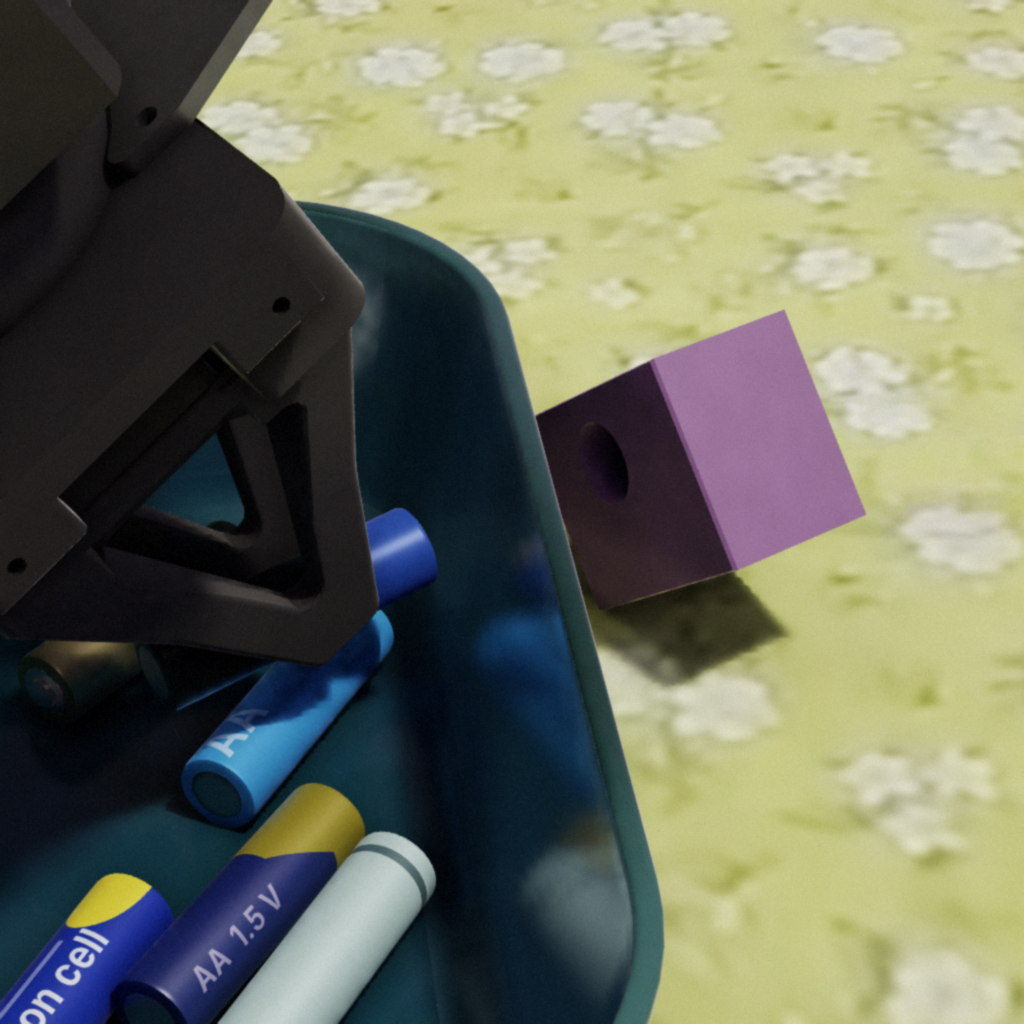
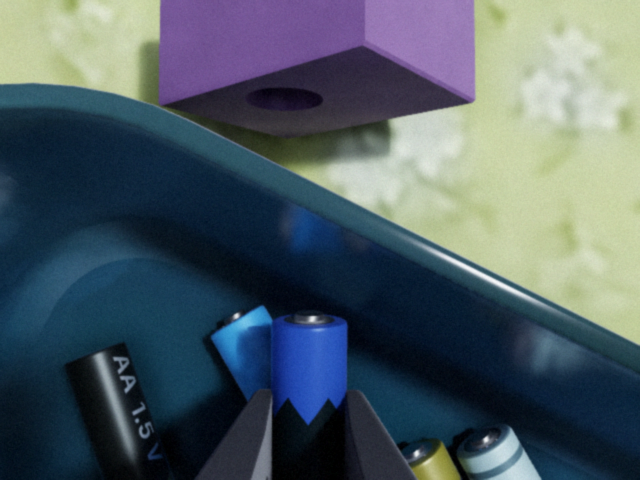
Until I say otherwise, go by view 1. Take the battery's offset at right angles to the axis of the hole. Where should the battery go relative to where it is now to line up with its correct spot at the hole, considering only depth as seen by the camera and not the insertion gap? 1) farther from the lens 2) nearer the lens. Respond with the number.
1

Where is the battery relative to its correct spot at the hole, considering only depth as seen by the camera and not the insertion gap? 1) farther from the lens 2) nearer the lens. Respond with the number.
2

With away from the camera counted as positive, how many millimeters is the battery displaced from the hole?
-5.5 mm

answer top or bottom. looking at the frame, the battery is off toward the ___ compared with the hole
bottom

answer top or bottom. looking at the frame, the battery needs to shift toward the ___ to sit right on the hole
top

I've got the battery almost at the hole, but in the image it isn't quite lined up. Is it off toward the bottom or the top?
bottom

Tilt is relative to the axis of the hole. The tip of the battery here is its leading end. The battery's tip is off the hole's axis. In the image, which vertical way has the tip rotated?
Up

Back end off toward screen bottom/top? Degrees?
Toward screen bottom, 4°

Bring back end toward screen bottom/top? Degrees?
Toward screen top, 4°

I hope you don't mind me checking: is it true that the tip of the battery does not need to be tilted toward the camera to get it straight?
Yes

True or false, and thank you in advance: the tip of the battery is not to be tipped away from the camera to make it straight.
False

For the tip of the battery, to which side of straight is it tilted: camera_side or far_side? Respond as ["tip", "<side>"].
["tip", "camera_side"]
